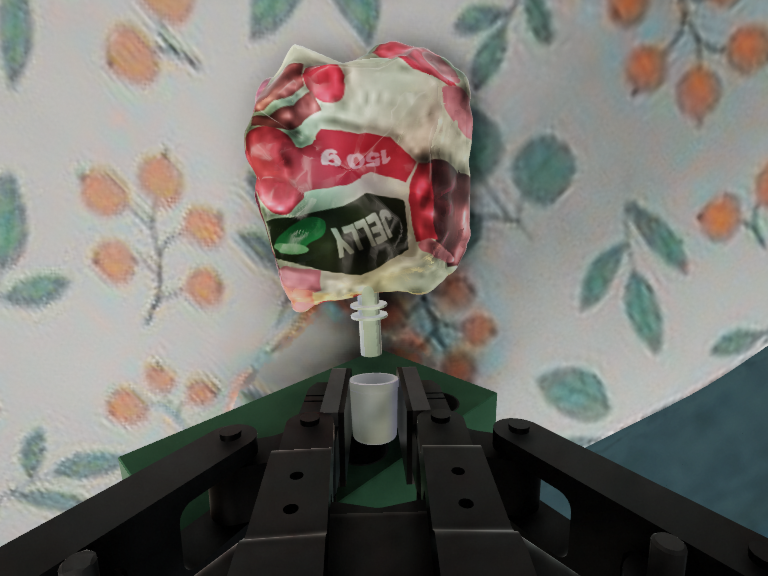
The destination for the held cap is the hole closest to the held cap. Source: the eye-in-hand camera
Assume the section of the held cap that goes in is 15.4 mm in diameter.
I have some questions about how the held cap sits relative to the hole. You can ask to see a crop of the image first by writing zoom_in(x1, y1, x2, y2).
zoom_in(300, 340, 420, 460)
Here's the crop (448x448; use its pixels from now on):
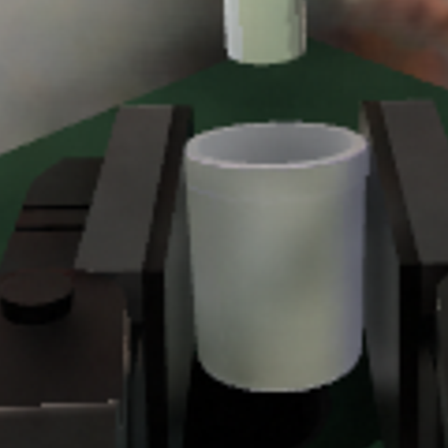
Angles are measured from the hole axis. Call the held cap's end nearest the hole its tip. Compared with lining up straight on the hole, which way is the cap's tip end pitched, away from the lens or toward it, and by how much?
Toward the lens, 13°
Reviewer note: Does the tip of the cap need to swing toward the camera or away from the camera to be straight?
The tip needs to swing 13° away from the camera.
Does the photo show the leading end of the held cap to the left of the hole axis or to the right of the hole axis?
right
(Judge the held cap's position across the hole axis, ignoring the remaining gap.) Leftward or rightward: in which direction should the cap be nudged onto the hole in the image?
Leftward
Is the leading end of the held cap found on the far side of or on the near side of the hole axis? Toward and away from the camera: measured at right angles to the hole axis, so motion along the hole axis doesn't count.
far side
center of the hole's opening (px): (233, 405)
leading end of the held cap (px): (280, 366)
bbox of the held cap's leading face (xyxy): [198, 336, 361, 399]
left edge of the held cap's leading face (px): (198, 369)
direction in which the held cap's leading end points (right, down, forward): [0.02, 1.00, 0.04]
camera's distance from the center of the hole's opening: 15.3 cm
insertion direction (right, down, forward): [0.02, 0.97, 0.26]
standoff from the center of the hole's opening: 2.7 mm
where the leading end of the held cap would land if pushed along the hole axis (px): (281, 392)
